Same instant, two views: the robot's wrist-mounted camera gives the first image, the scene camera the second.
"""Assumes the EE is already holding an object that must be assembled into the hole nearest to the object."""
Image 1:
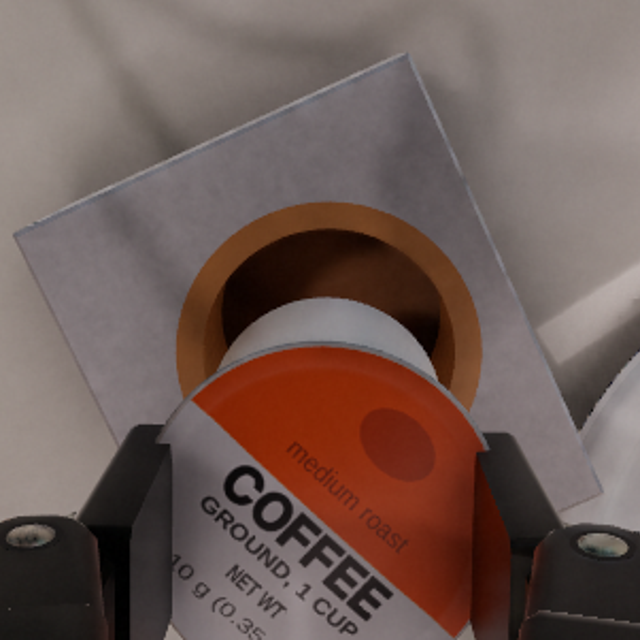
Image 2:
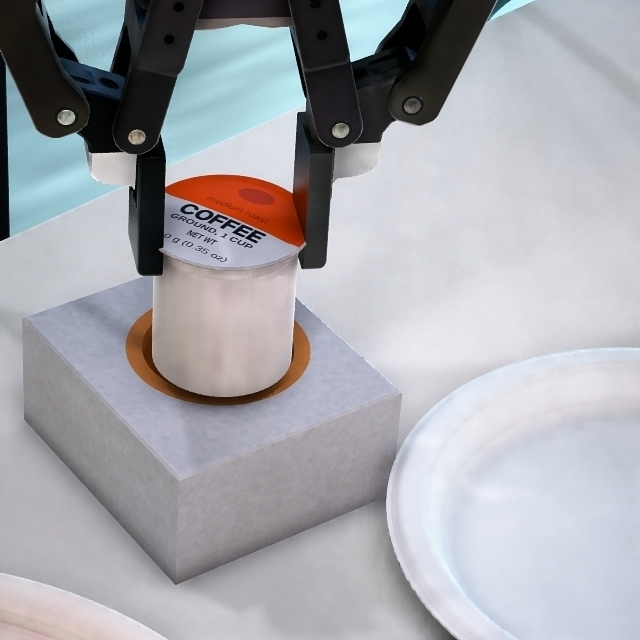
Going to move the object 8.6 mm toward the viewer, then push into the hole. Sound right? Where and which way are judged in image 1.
Yes. It's already straight, so go ahead.
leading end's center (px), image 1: [326, 410]
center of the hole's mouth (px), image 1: [329, 354]
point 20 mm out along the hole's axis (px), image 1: [327, 390]
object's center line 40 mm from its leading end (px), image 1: [322, 506]
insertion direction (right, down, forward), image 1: [-0.01, -0.11, 0.99]
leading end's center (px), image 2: [221, 357]
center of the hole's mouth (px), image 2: [218, 347]
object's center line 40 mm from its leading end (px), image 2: [226, 235]
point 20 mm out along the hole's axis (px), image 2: [220, 289]
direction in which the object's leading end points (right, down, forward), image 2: [-0.06, 0.81, 0.58]
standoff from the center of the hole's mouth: 3.2 mm
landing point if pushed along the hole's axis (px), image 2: [221, 366]
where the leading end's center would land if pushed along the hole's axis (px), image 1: [326, 403]
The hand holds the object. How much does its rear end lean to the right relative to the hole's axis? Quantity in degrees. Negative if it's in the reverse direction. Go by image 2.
0
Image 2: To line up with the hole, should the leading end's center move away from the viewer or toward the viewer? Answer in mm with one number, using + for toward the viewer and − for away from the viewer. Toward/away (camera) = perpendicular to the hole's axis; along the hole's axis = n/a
-8.5
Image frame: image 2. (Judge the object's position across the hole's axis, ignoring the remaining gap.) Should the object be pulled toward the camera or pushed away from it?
pushed
